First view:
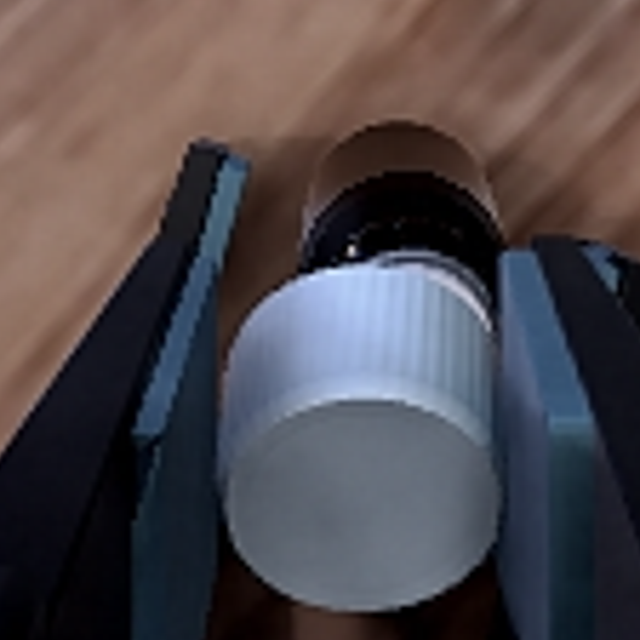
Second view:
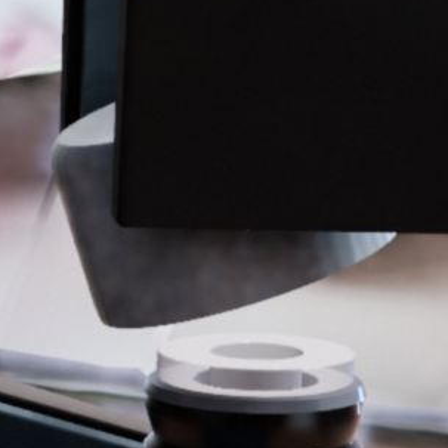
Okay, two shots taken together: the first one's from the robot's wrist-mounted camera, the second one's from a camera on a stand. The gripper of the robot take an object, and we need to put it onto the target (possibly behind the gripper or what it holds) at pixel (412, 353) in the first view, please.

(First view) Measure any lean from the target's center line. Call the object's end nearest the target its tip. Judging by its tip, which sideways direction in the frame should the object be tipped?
Left
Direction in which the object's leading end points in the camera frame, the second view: [0.29, 0.93, 0.24]
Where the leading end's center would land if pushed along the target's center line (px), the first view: [363, 354]
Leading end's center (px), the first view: [364, 378]
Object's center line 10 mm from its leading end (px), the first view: [363, 456]
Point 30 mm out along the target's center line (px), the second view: [265, 1]
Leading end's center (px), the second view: [249, 271]
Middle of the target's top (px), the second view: [256, 350]
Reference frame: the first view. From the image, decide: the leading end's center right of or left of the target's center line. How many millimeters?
Left, 5.0 mm
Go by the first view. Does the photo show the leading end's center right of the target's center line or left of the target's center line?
Left
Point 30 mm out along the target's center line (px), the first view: [425, 497]
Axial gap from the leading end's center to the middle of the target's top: 6.0 mm
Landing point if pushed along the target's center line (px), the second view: [247, 340]
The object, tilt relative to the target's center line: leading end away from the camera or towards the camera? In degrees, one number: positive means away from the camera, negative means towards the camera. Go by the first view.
-19
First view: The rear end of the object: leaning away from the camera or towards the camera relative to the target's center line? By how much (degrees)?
Away, 19°
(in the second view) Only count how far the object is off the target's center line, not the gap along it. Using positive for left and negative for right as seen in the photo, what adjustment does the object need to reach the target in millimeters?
-0.8 mm
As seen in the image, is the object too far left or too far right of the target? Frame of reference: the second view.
Too far left
